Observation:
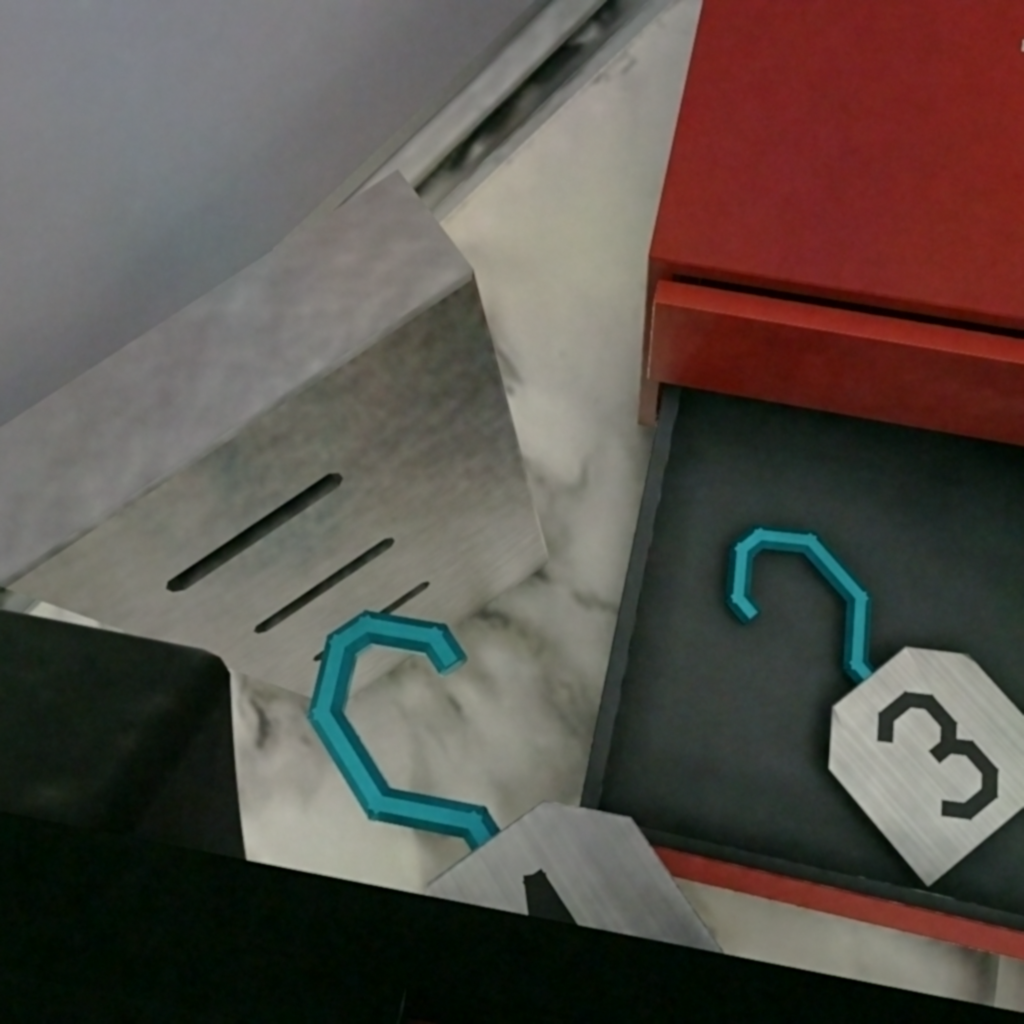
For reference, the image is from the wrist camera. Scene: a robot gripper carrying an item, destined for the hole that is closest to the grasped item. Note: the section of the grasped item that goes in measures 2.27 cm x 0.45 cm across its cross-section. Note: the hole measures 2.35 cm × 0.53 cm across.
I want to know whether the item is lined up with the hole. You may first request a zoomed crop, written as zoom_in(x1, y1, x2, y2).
zoom_in(70, 504, 590, 1024)
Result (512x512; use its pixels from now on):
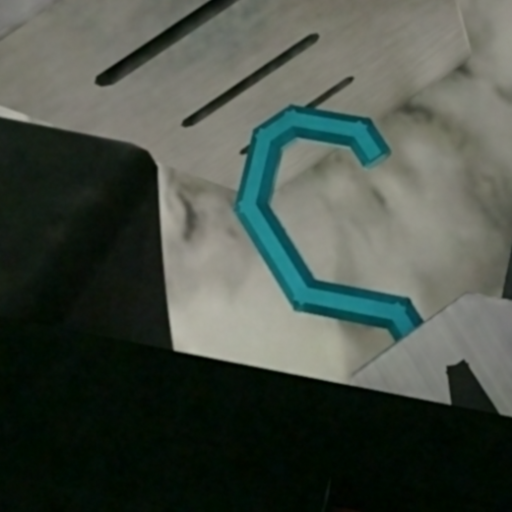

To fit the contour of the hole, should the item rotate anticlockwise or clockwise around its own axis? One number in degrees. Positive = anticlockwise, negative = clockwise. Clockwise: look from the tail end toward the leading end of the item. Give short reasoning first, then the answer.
Across its leading end, its midline runs from (245, 136) to (299, 99)
Matched to the hole, that would run from (246, 136) to (299, 99)
So it's rolled about 2° clockwise
Final answer: 2

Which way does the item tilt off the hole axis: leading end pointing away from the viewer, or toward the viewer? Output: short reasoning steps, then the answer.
If it were straight, the item would be seen about 75° from end-on
It's seen about 72° from end-on
Its tail end leans 75 - 72 = 3° toward the viewer, so its leading end points away from the viewer
Final answer: Away

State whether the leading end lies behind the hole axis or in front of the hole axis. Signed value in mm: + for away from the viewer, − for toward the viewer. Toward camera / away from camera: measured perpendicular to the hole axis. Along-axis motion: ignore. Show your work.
Leading end at (272, 117), hole at (251, 80)
Gap along the axis ≈ 6.9 mm
Pushed straight in, it lands at (247, 78)
Its miss has a component of 3.3 px toward the viewer
Scale that way ≈ 2.07 px/mm
Offset = 3.3 / 2.07 = 1.6 mm
Final answer: -1.6

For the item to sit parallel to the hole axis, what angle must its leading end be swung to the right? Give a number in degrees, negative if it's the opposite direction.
0

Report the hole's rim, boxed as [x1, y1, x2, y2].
[177, 30, 322, 129]

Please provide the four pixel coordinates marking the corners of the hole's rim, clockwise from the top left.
(177, 123), (315, 30), (322, 38), (188, 129)

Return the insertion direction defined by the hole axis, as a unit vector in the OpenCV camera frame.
[-0.56, -0.79, 0.26]

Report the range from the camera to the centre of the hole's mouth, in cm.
16.1 cm

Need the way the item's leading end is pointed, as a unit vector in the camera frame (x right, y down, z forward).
[-0.56, -0.77, 0.30]
